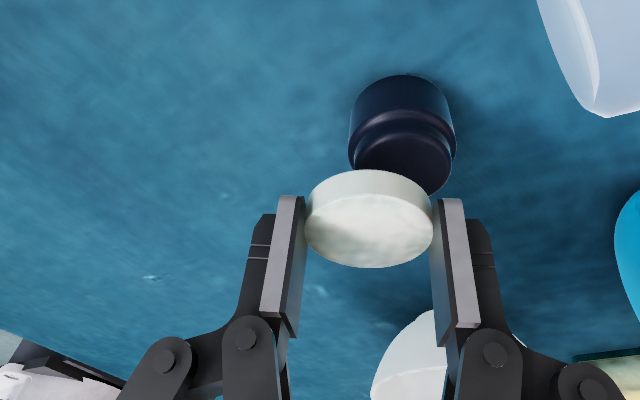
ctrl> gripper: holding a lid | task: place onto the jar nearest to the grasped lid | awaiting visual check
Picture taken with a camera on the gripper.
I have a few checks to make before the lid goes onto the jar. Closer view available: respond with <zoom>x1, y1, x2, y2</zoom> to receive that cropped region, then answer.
<zoom>230, 50, 490, 310</zoom>
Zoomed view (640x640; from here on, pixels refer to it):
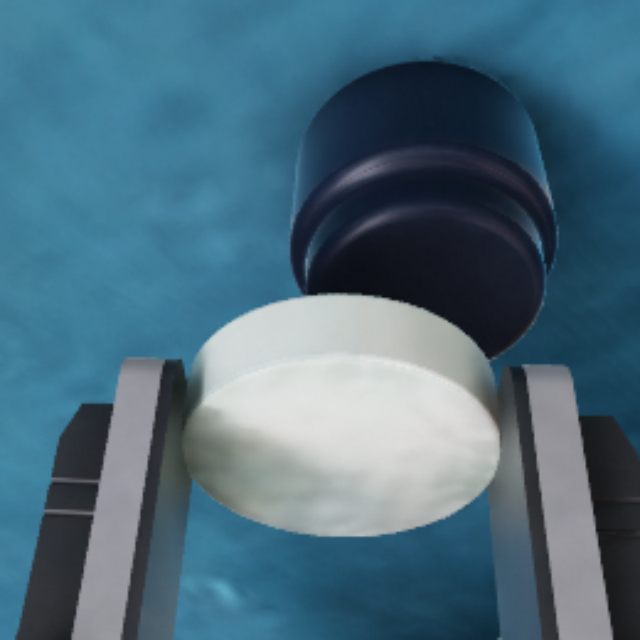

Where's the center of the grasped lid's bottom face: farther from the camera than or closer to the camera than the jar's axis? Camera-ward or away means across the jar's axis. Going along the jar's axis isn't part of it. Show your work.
Leading end at (338, 395), jar at (423, 302)
Gap along the axis ≈ 20.1 mm
Pushed straight on, it lands at (340, 292)
Its miss has a component of 12.7 px closer to the camera
Scale that way ≈ 5.07 px/mm
Offset = 12.7 / 5.07 = 2.5 mm
Answer: closer

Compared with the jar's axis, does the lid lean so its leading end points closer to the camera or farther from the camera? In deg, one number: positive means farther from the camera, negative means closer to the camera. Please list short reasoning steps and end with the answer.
If it were straight, the lid would be seen about 48° from end-on
It's seen about 53° from end-on
Its rear end leans 53 - 48 = 5° farther from the camera, so its leading end points closer to the camera
Answer: -5

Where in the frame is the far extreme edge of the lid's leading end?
(345, 477)

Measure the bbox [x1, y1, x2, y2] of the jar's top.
[306, 208, 545, 381]

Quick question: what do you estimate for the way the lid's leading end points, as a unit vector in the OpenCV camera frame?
[0.08, -0.78, 0.62]

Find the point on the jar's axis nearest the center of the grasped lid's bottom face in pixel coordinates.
(430, 406)

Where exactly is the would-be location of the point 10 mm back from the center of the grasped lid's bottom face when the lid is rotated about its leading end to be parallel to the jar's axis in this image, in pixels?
(337, 455)
